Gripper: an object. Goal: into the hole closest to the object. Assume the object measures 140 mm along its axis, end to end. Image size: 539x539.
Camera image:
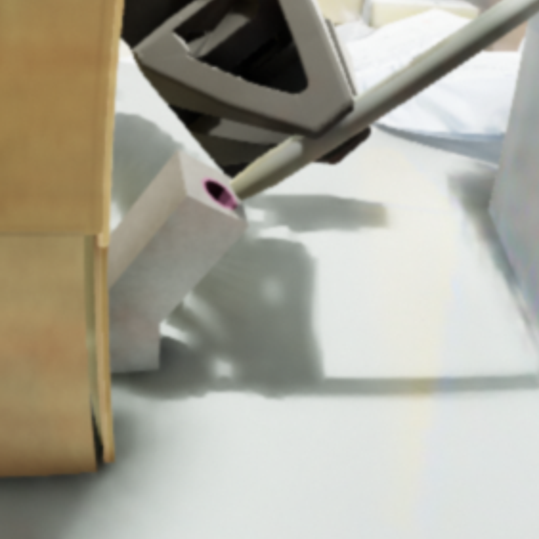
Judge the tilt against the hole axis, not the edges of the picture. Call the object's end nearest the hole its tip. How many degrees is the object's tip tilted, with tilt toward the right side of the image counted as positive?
-17°

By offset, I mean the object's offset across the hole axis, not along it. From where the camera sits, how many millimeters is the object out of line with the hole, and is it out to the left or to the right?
3.1 mm, to the right

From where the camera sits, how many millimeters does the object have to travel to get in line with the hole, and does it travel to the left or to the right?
3.1 mm, to the left

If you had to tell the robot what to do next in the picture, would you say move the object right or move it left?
I'd say move it left.

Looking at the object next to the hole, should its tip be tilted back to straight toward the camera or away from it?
Its tip should be tilted back away from the camera.

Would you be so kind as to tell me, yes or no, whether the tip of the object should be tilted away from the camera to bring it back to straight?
Yes

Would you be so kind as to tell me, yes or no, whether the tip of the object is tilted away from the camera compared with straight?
No
